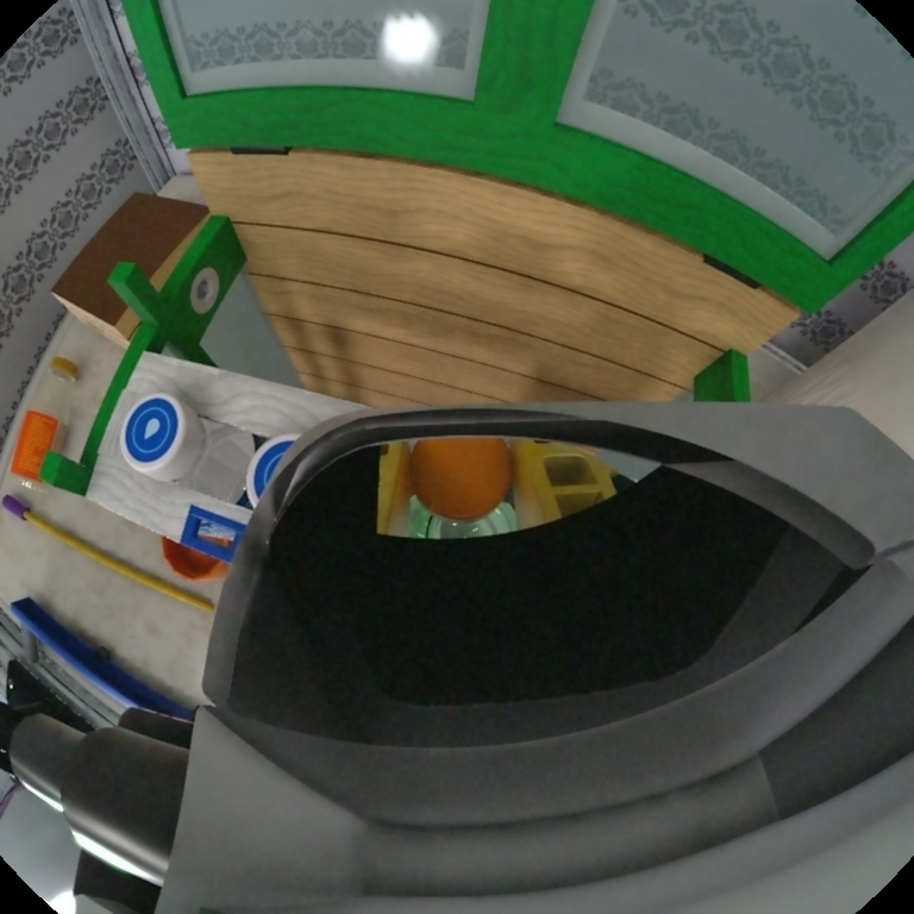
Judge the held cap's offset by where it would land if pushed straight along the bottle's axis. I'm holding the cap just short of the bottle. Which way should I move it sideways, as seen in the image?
Right.
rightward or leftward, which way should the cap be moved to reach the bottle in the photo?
rightward
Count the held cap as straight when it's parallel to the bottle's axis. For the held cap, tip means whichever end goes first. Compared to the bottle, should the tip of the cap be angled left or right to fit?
Left.
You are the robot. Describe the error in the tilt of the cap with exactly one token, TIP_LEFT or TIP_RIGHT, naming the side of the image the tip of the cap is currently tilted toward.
TIP_RIGHT
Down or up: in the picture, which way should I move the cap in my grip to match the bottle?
down
